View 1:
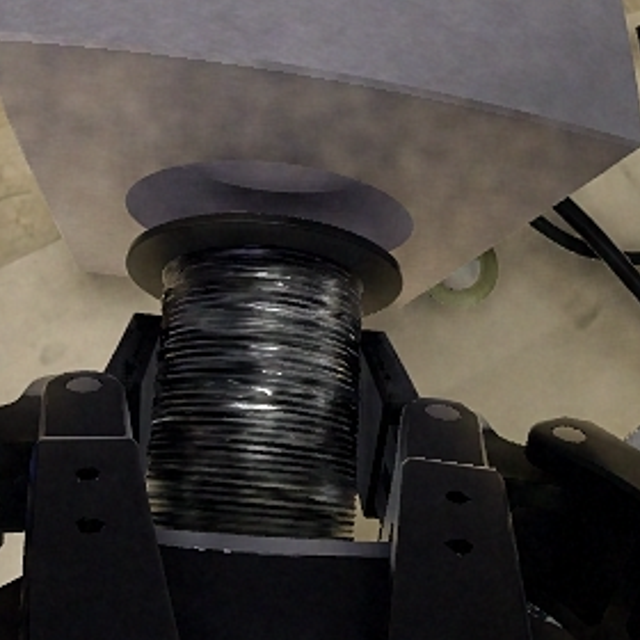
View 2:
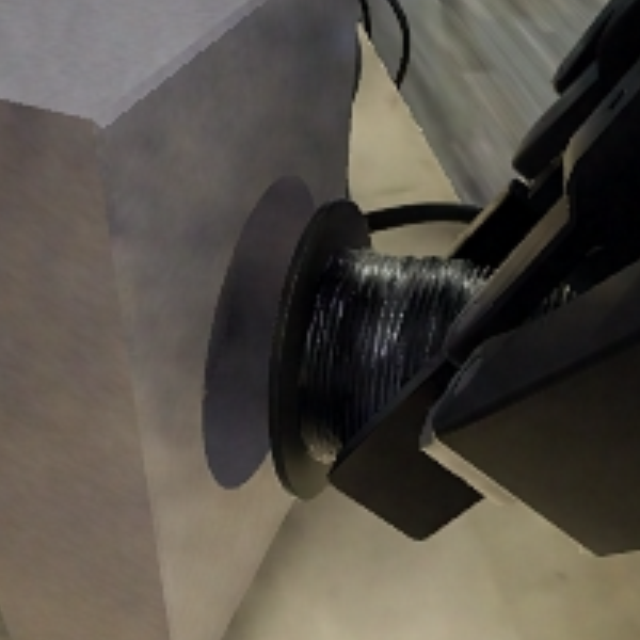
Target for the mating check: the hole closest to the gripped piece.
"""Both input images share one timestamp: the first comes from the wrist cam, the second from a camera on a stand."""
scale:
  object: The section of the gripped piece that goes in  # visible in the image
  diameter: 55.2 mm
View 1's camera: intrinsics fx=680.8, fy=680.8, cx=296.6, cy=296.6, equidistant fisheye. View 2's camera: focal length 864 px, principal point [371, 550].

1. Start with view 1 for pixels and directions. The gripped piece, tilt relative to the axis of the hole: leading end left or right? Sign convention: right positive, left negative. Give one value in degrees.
-1
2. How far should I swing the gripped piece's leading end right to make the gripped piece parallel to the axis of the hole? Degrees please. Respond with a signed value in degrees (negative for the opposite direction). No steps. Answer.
1
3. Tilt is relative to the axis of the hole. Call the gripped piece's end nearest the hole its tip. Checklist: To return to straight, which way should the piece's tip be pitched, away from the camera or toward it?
The tip should be pitched 6° toward the camera.
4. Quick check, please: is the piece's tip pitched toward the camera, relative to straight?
No
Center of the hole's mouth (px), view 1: [268, 222]
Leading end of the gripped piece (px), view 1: [264, 275]
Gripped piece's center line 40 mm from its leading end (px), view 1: [247, 477]
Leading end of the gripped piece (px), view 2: [323, 354]
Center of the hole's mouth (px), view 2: [267, 339]
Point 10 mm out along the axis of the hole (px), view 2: [317, 352]
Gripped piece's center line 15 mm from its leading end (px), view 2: [400, 367]
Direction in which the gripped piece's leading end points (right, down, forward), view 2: [-0.96, -0.20, 0.21]
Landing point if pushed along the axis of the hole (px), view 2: [267, 340]
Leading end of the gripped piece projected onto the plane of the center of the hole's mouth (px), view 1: [269, 222]
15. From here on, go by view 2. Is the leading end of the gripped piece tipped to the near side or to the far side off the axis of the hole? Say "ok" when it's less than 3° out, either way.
Far side
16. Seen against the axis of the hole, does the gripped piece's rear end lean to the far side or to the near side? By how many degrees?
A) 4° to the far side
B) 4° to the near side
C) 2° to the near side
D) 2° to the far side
B
